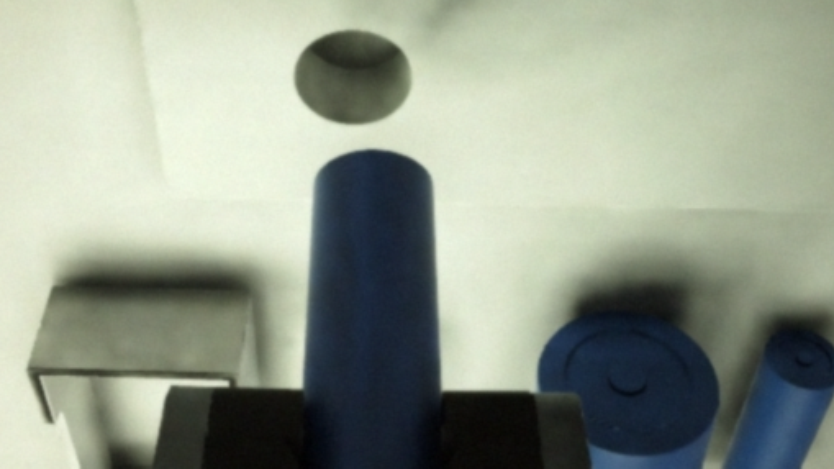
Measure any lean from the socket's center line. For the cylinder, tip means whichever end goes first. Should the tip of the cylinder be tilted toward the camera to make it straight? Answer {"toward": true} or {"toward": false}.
{"toward": false}

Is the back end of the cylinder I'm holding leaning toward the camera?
No.

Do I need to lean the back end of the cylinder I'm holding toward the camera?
Yes.

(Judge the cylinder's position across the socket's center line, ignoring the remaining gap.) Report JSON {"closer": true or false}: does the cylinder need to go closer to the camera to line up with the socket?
{"closer": true}

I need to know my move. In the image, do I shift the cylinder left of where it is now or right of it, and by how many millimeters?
Left of it, 3 mm
